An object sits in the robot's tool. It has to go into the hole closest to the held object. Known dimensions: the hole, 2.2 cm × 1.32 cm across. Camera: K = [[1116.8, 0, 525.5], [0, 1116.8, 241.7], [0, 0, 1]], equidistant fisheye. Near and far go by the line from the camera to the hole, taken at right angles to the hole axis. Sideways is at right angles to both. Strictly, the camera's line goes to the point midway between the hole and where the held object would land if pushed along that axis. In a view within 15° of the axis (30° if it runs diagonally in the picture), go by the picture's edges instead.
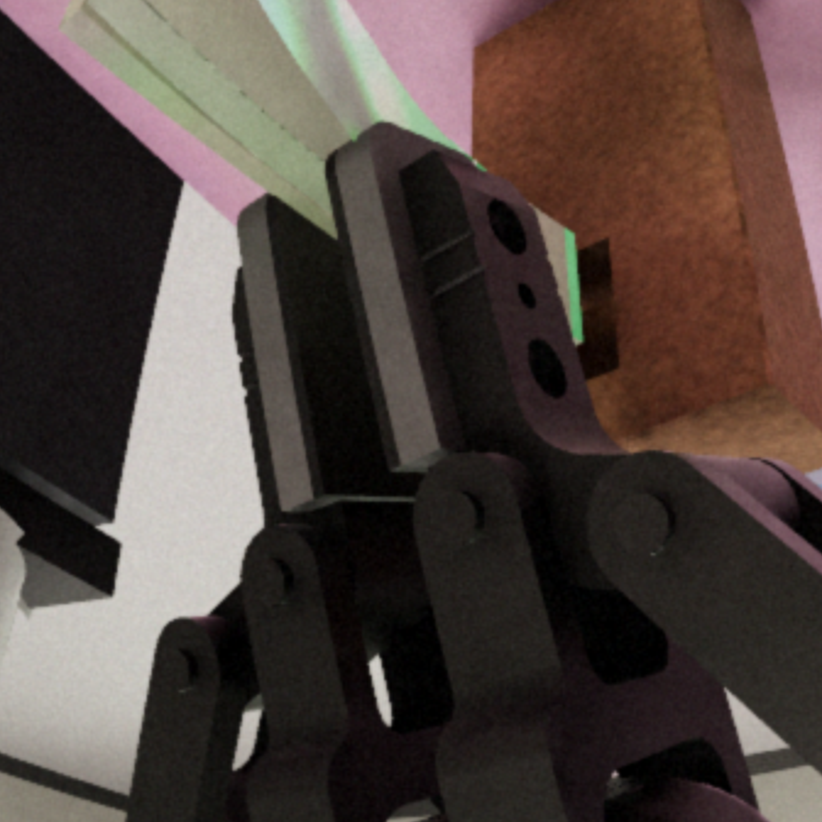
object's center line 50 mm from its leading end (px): [288, 87]
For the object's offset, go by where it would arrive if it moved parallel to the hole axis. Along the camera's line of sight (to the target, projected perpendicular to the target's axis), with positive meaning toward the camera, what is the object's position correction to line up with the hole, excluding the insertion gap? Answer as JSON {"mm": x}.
{"mm": 2.8}
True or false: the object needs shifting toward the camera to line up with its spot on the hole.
True
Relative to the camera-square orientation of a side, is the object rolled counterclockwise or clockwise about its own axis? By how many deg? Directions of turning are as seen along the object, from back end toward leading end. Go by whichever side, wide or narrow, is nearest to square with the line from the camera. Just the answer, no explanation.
clockwise, 35.6°
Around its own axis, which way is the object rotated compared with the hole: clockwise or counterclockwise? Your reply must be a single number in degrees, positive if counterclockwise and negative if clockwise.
1.8
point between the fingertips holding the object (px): [371, 236]
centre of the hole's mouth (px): [573, 317]
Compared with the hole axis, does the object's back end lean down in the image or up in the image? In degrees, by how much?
0.0°
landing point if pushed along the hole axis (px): [562, 309]
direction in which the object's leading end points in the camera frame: [0.60, 0.51, 0.62]
